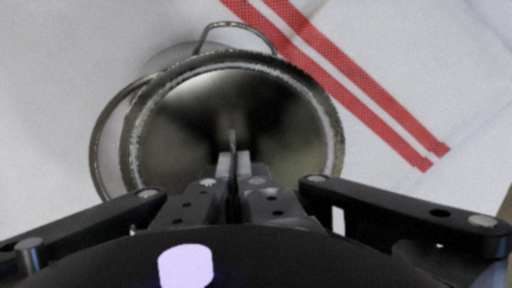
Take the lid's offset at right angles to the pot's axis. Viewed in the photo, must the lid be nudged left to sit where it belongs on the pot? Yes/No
Yes

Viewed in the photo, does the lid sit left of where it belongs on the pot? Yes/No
No

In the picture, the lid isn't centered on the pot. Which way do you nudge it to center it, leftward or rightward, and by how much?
Leftward, 16.4 mm

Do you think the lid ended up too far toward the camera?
Yes

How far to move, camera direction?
6.9 mm away from the camera.

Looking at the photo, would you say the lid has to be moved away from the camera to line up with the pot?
Yes
